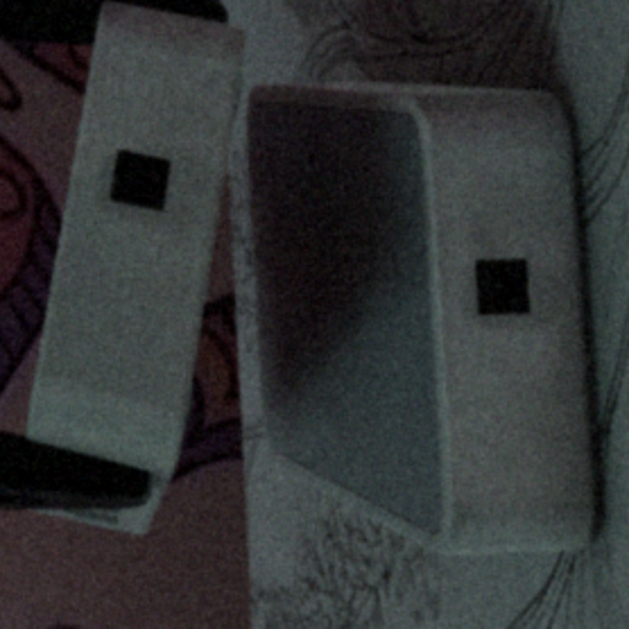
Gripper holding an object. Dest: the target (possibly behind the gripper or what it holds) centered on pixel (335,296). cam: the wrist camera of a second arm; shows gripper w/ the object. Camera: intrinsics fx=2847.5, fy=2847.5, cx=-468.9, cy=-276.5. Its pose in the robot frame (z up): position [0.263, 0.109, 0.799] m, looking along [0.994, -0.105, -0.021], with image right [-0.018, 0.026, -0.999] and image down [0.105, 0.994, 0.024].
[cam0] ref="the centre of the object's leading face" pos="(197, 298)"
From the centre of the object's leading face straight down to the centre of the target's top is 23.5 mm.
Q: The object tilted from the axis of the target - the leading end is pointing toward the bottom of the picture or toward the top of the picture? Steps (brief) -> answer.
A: Leading end at (197, 298)
20 mm back along its center line: (73, 272)
If it were straight, that would be at (73, 302)
The difference has a component of 29.7 px toward the top of the picture
At about 6.32 px/mm, that's 29.7 / 6.32 = 4.7 mm
Its tail end leans asin(4.7 / 20) = 14° that way, so its leading end points toward the bottom of the picture
Answer: Down

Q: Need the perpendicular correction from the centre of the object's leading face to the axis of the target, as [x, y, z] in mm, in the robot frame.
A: [4.2, 0.7, 0.0]

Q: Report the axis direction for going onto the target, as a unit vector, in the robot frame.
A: [0.00, 0.00, -1.00]

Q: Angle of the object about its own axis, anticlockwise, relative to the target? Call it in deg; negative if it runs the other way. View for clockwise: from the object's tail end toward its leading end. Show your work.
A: Across its leading end, its midline runs from (164, 506) to (229, 101)
Matched to the target, that would run from (162, 505) to (232, 94)
So it's rolled about 15° anticlockwise
Answer: 15

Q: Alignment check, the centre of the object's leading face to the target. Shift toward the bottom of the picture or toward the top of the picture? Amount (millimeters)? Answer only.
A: Down, 0.2 mm

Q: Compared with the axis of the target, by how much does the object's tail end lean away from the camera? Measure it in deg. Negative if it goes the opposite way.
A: 12

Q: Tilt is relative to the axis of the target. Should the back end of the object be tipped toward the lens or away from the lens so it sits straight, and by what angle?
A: Toward the lens, 12°

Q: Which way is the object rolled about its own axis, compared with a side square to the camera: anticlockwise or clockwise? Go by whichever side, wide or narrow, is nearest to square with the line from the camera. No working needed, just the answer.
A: Anticlockwise

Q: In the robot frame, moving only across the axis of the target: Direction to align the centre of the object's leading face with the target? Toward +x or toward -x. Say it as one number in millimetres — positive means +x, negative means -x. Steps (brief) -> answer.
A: Move toward the bottom of the picture ≈ 0.2 mm, along [-0.10, 0.99, 0.00]
Move further from the camera ≈ 4.2 mm, along [0.99, 0.10, 0.00]
x: 0.2 × -0.1 + 4.2 × 0.99 = 4.1 mm
Answer: 4.1
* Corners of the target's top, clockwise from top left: (242, 80), (425, 93), (452, 568), (262, 462)
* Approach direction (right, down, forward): [1.00, -0.02, 0.02]
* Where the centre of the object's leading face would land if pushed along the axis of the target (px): (343, 294)
